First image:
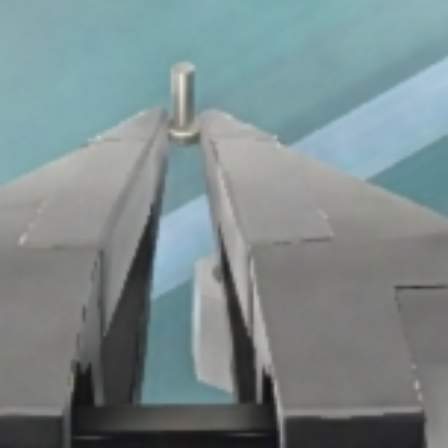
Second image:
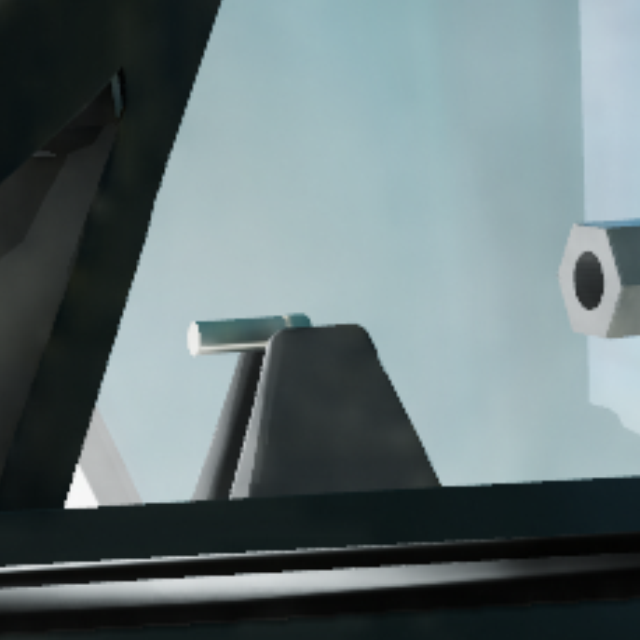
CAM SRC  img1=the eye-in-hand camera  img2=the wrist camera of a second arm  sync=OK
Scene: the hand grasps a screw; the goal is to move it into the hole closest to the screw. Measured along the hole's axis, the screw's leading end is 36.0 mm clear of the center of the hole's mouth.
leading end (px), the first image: (184, 137)
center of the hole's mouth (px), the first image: (230, 273)
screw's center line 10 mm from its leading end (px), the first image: (183, 91)
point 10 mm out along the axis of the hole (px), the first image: (232, 236)
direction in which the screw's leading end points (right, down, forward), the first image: [0.01, 0.88, 0.48]
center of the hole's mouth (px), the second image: (588, 280)
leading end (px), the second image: (305, 341)
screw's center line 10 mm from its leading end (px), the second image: (228, 347)
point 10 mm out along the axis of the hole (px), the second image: (522, 286)
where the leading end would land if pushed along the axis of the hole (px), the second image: (556, 317)
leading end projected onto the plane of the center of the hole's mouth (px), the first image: (183, 280)
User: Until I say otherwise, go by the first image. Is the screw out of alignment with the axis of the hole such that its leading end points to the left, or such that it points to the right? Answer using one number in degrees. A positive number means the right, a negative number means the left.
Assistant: +1.3
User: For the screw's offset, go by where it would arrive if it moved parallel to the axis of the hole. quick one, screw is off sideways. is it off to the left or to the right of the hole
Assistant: to the left
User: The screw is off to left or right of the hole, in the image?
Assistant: Left
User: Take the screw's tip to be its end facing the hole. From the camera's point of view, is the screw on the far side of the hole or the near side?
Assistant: The near side
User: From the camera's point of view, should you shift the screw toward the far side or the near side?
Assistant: The far side
